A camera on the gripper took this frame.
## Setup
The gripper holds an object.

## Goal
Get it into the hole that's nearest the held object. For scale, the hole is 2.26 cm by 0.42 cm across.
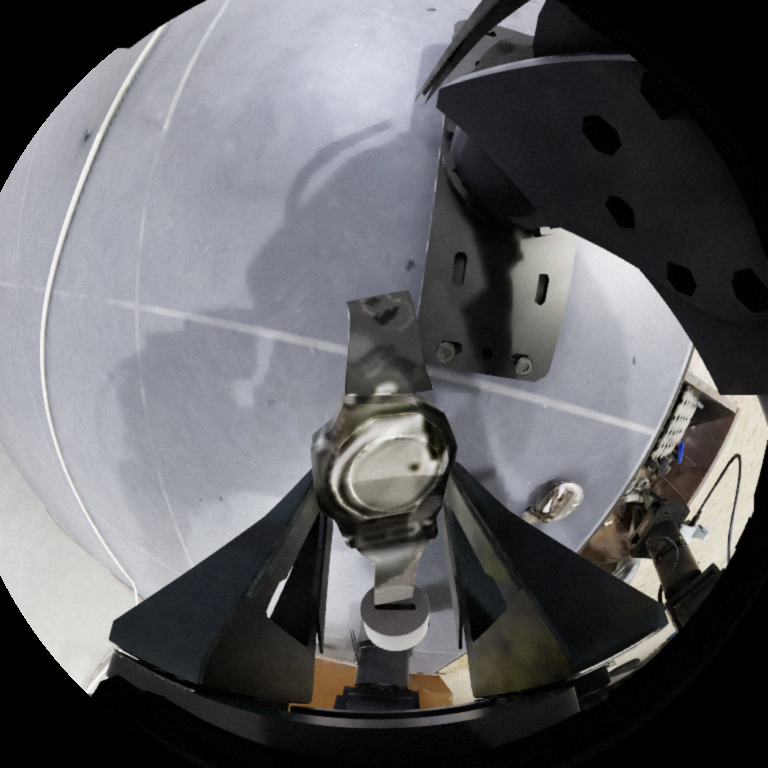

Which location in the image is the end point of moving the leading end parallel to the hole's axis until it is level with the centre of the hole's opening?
x=394, y=606
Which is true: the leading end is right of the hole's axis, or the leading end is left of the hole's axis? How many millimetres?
0 mm
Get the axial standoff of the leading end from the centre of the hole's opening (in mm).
7
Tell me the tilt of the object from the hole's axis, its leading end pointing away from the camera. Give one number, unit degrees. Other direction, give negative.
+0.4
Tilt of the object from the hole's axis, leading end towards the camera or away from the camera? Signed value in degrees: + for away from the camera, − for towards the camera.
+0.4
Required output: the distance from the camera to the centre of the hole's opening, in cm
17.8 cm
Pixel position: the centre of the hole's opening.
x=395, y=606
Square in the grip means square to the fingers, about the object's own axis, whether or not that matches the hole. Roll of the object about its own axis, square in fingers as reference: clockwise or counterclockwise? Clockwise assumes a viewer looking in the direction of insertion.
Counterclockwise
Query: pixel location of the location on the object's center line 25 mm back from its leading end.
x=392, y=577
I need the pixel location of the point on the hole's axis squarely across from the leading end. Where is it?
x=394, y=601
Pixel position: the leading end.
x=393, y=600
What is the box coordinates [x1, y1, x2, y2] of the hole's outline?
[374, 603, 415, 610]
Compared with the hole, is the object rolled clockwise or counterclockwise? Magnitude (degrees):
17.2° counterclockwise
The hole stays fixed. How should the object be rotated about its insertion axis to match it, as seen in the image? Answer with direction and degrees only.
clockwise 17.2 degrees
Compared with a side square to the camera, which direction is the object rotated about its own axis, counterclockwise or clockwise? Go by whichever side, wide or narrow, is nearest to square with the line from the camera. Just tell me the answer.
Counterclockwise
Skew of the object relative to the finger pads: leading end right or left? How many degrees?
0.7° right
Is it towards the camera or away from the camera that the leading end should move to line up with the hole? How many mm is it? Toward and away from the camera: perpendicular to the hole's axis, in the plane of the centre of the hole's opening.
1 mm towards
